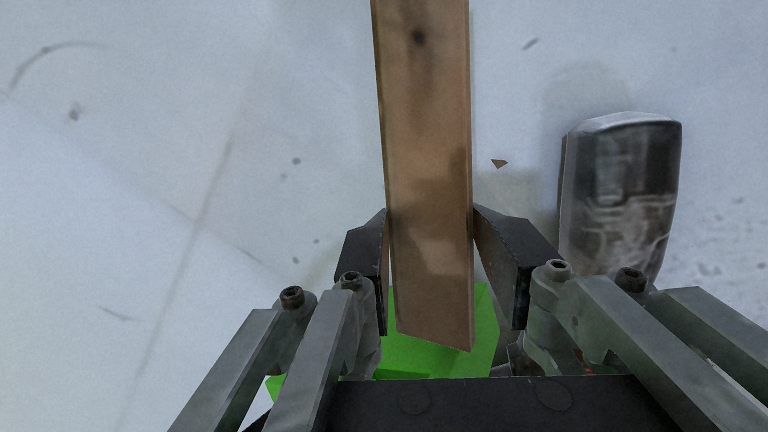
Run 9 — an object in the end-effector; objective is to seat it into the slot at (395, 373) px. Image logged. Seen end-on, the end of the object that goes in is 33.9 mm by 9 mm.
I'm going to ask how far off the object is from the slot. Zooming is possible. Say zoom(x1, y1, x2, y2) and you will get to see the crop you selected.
zoom(250, 2, 680, 432)
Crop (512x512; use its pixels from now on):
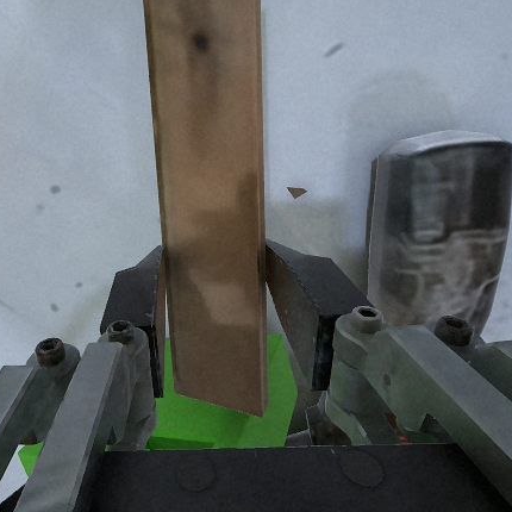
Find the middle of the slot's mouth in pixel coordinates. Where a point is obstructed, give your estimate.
(172, 442)
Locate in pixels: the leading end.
(219, 400)
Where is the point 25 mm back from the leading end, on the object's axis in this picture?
(216, 337)
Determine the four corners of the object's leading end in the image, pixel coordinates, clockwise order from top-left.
(183, 384), (268, 404), (262, 419), (173, 396)
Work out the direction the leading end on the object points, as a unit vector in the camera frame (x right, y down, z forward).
[0.08, 0.97, 0.21]
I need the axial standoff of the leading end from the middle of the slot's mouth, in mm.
15.2 mm
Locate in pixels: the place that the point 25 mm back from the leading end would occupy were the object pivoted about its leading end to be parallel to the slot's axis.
(200, 340)
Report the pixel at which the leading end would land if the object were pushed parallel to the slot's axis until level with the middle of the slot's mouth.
(230, 435)
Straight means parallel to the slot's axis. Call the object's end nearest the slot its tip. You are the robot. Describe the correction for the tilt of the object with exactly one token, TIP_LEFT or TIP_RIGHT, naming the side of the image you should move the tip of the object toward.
TIP_RIGHT
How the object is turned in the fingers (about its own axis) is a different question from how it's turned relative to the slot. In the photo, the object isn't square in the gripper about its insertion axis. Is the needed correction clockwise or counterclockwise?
Counterclockwise
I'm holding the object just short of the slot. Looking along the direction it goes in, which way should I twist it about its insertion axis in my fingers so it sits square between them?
Counterclockwise
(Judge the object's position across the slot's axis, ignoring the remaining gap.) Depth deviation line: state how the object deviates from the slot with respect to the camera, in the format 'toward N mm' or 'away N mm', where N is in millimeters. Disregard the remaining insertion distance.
toward 7.3 mm
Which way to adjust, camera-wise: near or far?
Far.
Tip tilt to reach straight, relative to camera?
2.8° toward the camera.
